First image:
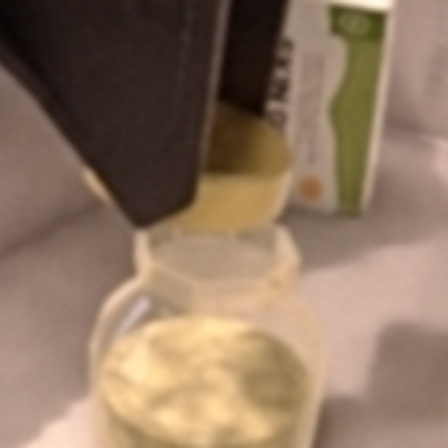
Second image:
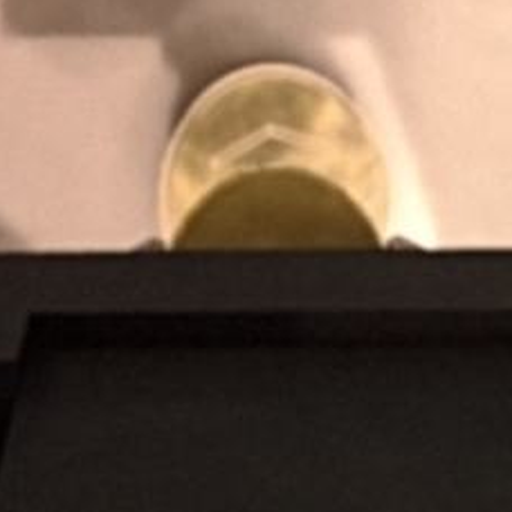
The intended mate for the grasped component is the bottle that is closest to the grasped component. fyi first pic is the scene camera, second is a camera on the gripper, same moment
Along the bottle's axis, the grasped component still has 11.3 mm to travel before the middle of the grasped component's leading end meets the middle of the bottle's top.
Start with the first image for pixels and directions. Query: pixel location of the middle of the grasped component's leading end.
[185, 179]
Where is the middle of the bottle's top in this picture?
[217, 244]
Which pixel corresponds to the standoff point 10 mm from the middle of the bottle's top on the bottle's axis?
[221, 195]
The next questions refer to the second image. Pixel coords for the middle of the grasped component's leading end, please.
[275, 288]
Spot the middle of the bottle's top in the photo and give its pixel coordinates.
[279, 222]
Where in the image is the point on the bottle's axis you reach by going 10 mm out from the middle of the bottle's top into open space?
[281, 236]
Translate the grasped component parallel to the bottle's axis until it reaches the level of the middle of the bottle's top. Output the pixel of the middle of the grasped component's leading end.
[274, 269]
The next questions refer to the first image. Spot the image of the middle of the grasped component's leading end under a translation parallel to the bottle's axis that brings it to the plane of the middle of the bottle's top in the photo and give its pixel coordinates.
[182, 233]
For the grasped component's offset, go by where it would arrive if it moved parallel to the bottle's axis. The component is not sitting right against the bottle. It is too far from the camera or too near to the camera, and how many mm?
Too far from the camera, by 3 mm.
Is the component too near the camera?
No
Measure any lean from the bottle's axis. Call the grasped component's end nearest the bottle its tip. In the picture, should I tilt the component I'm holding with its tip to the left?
No
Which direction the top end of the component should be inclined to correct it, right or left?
It should be inclined to the left.
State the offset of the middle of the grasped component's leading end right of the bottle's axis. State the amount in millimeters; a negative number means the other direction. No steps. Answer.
-7
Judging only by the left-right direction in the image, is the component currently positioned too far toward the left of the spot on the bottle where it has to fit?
Yes
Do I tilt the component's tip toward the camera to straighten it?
Yes.
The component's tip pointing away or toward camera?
away
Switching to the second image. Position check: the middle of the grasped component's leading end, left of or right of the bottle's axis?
left
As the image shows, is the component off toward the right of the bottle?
No
